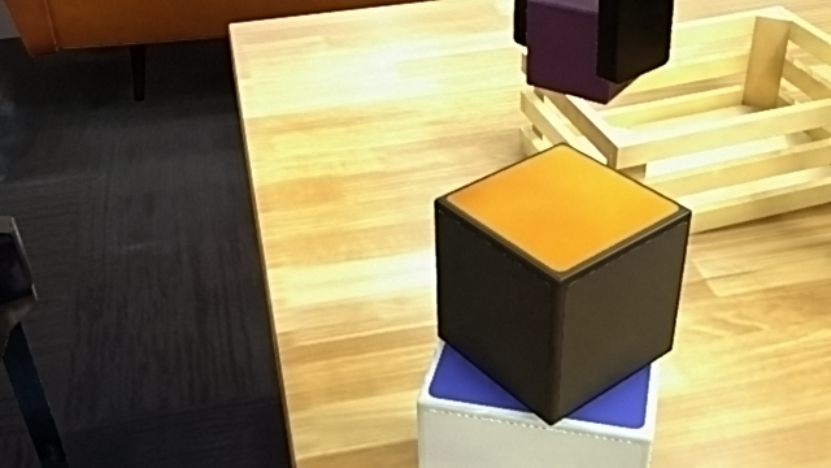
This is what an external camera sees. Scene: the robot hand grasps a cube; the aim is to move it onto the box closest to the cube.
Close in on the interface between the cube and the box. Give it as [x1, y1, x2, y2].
[380, 0, 830, 450]
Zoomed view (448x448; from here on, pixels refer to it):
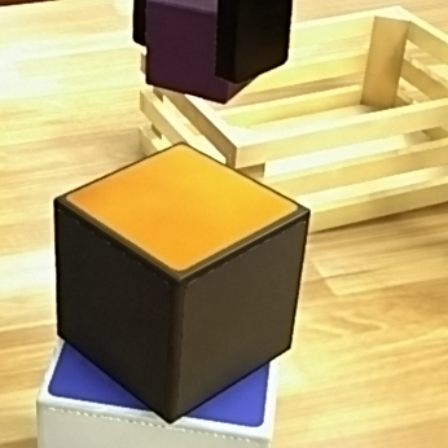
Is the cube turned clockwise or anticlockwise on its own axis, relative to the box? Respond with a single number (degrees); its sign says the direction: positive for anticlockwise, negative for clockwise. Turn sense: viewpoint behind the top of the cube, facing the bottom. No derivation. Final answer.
16
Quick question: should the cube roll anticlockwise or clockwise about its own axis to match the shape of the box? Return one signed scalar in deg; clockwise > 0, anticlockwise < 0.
16
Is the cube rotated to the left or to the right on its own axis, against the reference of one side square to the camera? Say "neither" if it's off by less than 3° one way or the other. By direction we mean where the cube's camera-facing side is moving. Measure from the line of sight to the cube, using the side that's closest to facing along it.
Left
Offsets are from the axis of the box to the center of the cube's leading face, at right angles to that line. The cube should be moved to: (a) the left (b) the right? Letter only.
a
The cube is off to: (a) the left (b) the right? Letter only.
b
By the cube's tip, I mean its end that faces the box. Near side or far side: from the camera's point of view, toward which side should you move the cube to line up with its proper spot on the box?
Near side
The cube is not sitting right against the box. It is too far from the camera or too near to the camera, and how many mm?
Too far from the camera, by 9 mm.
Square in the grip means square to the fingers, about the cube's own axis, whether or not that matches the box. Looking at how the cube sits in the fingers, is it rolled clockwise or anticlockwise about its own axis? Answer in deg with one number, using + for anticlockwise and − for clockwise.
16
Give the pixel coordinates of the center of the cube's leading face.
(205, 78)
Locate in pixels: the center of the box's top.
(180, 202)
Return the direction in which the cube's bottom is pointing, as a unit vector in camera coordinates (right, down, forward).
[0.05, 0.83, 0.56]
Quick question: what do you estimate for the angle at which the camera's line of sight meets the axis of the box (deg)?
57°
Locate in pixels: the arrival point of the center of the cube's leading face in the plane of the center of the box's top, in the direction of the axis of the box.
(198, 186)
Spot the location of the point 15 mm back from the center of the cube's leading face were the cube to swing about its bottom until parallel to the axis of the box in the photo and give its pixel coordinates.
(209, 28)
